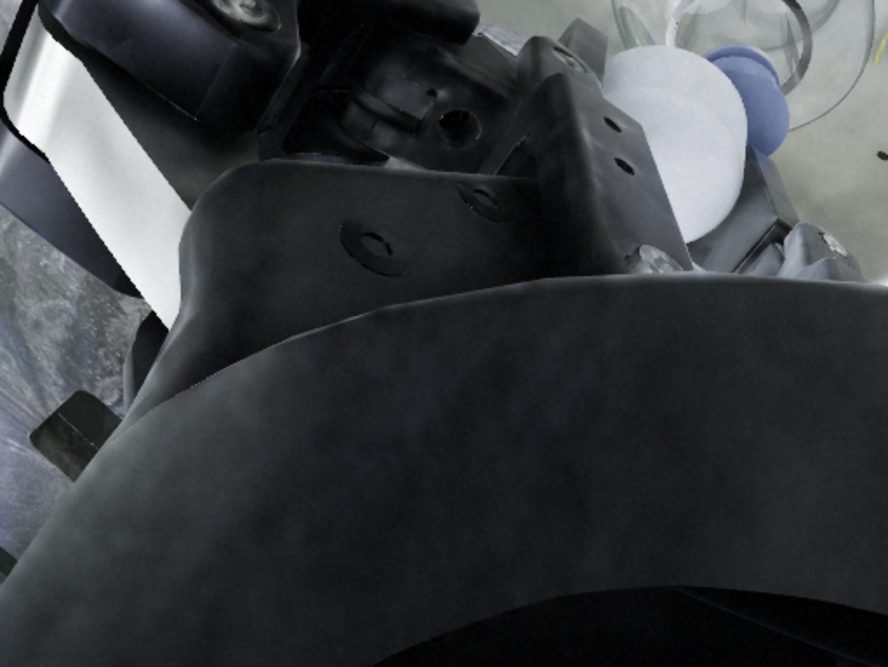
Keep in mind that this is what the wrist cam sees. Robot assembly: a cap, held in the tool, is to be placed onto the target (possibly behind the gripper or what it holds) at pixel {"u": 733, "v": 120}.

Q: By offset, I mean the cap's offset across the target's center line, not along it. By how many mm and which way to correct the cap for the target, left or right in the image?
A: 13.2 mm right
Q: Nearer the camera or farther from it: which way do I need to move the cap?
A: Nearer the camera.
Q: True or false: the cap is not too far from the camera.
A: False
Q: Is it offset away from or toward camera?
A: Away
